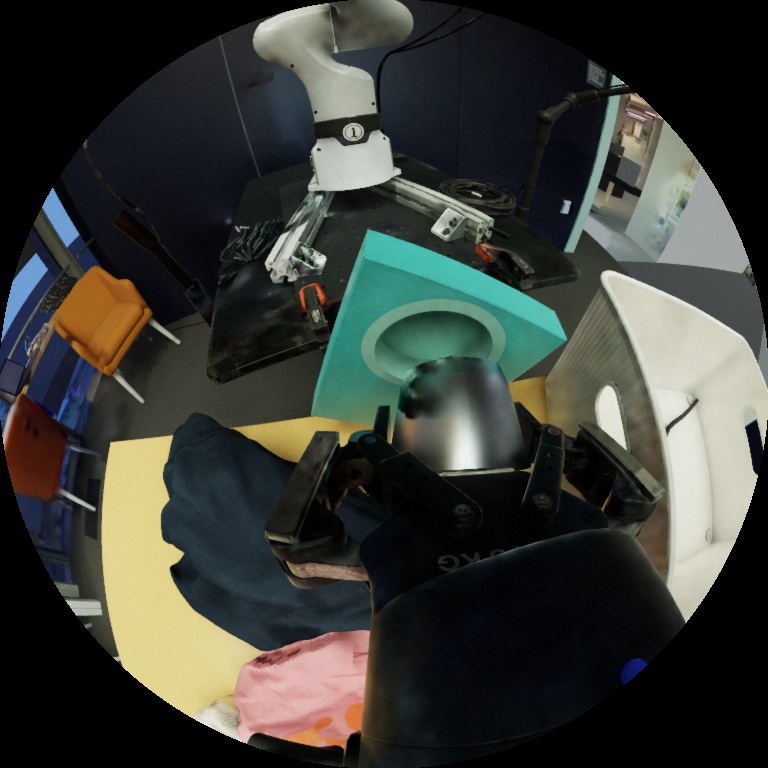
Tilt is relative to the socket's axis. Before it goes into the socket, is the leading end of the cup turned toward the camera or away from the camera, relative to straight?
toward

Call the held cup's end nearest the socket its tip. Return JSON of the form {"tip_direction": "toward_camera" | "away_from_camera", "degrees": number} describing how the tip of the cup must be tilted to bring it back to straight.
{"tip_direction": "away_from_camera", "degrees": 13}

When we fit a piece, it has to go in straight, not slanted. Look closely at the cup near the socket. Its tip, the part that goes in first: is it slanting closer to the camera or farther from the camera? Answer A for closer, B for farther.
A

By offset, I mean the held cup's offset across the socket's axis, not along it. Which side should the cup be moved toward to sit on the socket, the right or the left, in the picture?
left

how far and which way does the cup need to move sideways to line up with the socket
9.4 mm left

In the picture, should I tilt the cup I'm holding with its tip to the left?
Yes

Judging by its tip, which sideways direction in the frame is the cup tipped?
Right

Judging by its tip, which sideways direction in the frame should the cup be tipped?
Left

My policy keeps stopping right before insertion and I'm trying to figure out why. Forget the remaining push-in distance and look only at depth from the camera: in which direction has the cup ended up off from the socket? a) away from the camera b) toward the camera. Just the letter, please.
a

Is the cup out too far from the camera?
Yes

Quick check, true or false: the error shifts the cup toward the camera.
False
